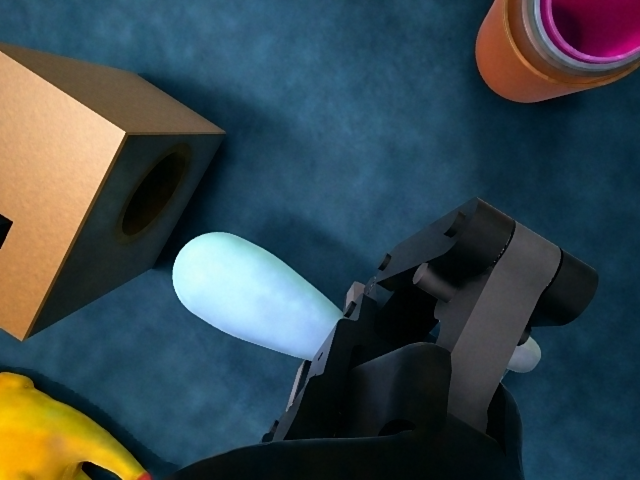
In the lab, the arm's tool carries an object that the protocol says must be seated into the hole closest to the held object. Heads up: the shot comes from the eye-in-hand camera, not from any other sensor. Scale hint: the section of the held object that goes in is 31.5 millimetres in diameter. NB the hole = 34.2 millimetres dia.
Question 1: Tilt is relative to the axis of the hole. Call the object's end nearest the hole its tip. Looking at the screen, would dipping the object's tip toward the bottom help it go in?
No
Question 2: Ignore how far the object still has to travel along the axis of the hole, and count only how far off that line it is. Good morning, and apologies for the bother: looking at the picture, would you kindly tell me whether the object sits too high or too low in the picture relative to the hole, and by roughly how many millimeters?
Too low, by 13 mm
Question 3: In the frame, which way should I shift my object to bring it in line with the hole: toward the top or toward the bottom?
top
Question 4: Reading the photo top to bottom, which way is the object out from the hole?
Toward the bottom
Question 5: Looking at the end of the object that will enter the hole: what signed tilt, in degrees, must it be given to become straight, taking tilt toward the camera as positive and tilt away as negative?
-6.6°
